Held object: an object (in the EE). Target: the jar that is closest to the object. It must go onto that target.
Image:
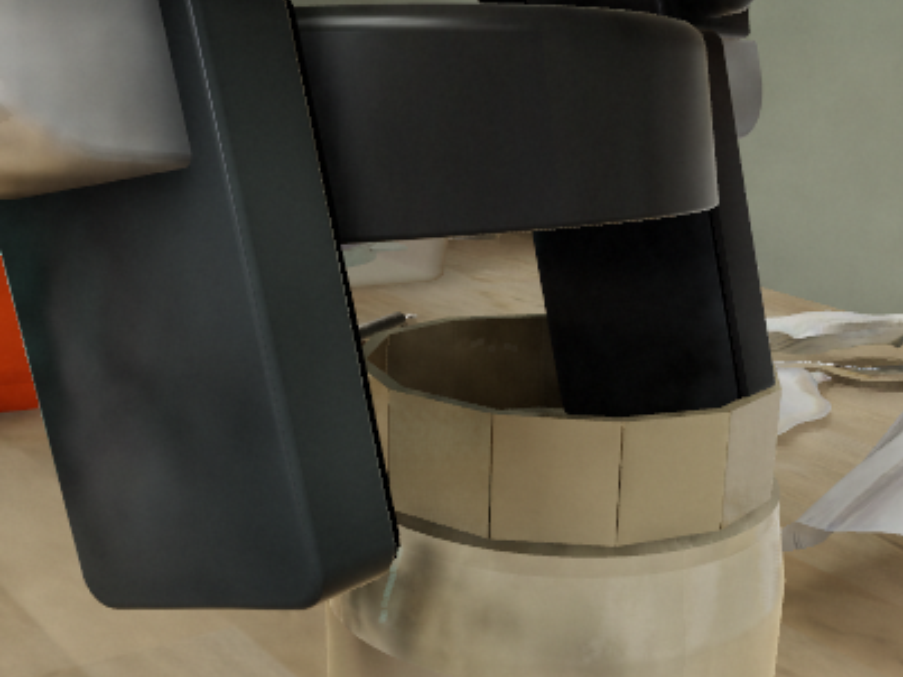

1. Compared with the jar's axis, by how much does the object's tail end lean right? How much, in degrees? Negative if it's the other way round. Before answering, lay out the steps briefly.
Leading end at (424, 228)
10 mm back along its center line: (407, 103)
If it were straight, that would be at (426, 104)
The difference has a component of 19.8 px left
At about 13.16 px/mm, that's 19.8 / 13.16 = 1.5 mm
Its tail end leans asin(1.5 / 10) = 9° that way, so its leading end points right
=> -9
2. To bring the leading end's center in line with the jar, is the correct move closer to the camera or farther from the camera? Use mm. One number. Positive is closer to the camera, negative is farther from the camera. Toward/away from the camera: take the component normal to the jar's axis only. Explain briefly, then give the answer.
Leading end at (424, 228), jar at (575, 360)
Gap along the axis ≈ 15.6 mm
Pushed straight on, it lands at (422, 409)
Its miss has a component of 54.4 px closer to the camera
Scale that way ≈ 2.82 px/mm
Offset = 54.4 / 2.82 = 19.3 mm
=> -19.3
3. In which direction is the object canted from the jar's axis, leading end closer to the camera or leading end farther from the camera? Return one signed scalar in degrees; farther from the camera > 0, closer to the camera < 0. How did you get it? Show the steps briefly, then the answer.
If it were straight, the object would be seen about 81° from end-on
It's seen about 88° from end-on
Its tail end leans 88 - 81 = 7° farther from the camera, so its leading end points closer to the camera
=> -7
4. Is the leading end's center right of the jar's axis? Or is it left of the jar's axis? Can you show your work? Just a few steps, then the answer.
Leading end at (424, 228), jar at (575, 360)
Gap along the axis ≈ 15.6 mm
Pushed straight on, it lands at (422, 409)
Its miss has a component of 150.6 px left
Scale that way ≈ 10.99 px/mm
Offset = 150.6 / 10.99 = 13.7 mm
=> Left
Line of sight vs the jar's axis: 76°
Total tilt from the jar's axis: 11°
